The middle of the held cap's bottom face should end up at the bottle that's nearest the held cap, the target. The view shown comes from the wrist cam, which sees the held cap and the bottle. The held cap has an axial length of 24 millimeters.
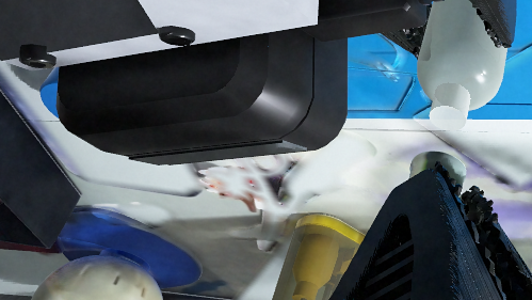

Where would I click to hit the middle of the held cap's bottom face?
(438, 168)

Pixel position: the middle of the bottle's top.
(447, 118)

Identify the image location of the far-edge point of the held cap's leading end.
(435, 184)

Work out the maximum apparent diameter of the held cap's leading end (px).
56 px

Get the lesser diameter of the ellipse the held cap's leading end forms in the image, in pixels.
33 px

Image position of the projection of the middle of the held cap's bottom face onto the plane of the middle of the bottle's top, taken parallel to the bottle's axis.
(451, 106)

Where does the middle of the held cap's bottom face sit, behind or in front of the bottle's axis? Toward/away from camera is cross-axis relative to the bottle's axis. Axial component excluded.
in front

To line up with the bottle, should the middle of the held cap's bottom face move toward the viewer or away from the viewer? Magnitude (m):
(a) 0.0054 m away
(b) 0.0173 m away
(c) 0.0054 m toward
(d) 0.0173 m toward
a

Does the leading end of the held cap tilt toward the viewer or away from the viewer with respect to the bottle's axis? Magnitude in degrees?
0 deg
